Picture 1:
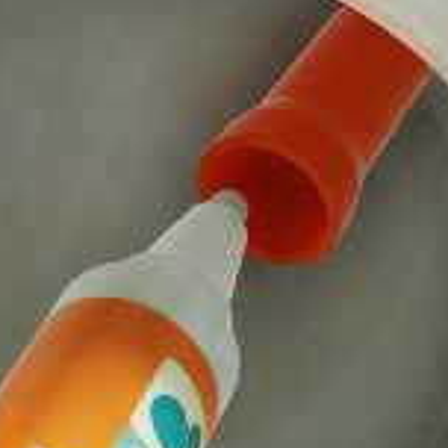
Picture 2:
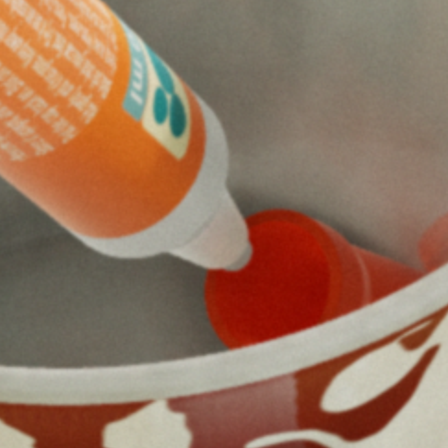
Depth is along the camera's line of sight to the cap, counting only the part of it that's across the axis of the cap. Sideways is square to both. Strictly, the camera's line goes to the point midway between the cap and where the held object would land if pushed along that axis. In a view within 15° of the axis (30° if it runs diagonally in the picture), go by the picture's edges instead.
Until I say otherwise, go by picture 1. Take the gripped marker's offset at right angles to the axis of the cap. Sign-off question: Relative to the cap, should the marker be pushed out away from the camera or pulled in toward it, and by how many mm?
Out away from the camera, 1.4 mm

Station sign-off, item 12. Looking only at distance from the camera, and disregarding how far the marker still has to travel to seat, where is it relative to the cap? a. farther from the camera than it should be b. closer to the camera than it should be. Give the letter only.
b

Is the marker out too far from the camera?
No

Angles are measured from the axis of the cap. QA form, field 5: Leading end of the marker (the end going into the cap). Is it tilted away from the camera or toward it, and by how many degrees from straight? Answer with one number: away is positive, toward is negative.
12°

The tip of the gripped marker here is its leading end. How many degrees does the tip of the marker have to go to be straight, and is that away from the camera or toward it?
12°, toward the camera

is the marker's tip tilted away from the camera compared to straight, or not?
yes

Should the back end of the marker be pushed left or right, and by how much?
Left, 3°

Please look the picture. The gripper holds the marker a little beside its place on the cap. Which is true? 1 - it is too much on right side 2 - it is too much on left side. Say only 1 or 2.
2

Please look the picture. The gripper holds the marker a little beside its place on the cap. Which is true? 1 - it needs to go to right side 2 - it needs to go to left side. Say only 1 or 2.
1
